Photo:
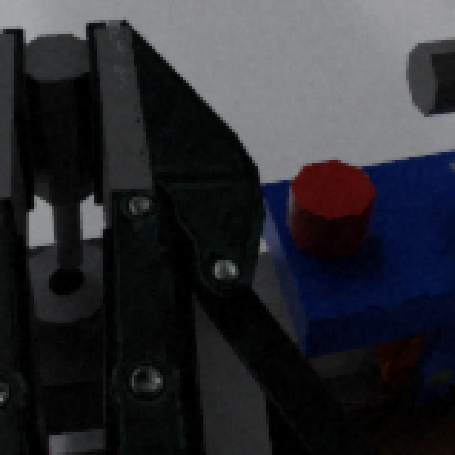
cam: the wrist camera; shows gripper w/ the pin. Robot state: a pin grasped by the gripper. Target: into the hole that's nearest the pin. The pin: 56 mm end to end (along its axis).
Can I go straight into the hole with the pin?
No. Tilt the pin's top 6° to the left and 4° away from the viewer, pivoting on its lower end. Move the pin 2 mm to the left and 1 mm toward the viewer. Then push it straight in.

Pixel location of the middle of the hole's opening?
[66, 280]

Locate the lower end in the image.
[70, 262]

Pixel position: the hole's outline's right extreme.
[81, 276]

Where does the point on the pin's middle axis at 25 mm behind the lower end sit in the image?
[64, 183]

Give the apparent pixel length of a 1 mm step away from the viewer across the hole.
3.3

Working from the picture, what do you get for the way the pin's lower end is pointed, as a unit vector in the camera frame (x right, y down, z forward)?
[0.03, 0.74, 0.68]

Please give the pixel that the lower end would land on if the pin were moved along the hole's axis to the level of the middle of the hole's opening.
[73, 274]

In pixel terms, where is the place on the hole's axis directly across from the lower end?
[63, 269]
